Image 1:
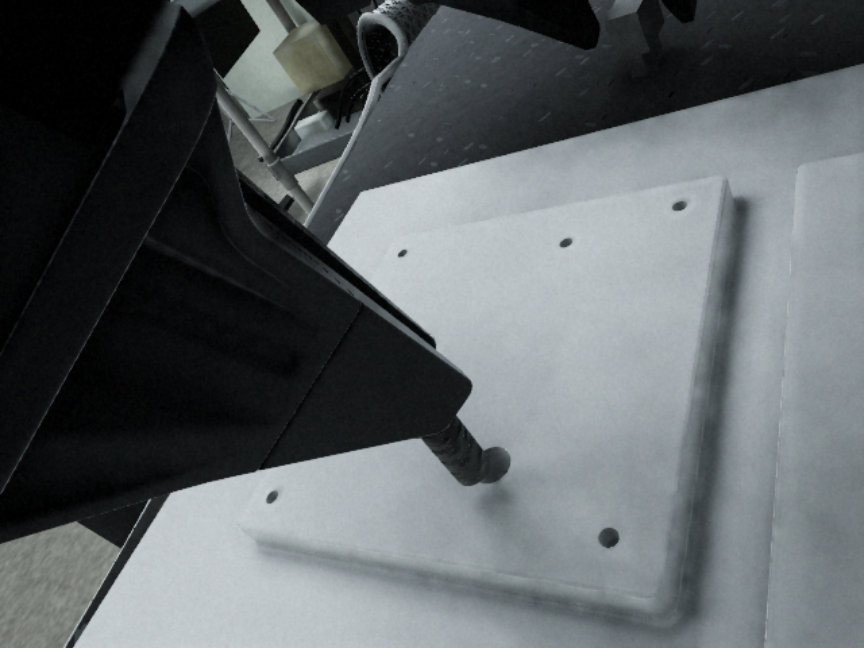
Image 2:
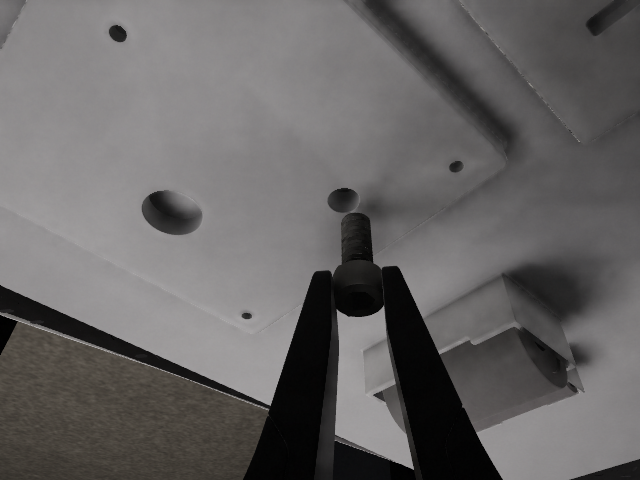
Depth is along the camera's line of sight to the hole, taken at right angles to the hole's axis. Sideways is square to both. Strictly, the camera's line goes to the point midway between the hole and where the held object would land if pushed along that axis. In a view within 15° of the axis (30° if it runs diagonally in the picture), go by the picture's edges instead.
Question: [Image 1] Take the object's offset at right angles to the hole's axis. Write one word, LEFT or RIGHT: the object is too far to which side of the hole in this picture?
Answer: LEFT

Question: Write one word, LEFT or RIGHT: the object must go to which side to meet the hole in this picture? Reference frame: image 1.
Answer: RIGHT

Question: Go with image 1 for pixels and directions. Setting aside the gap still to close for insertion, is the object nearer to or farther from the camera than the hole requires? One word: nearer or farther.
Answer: nearer
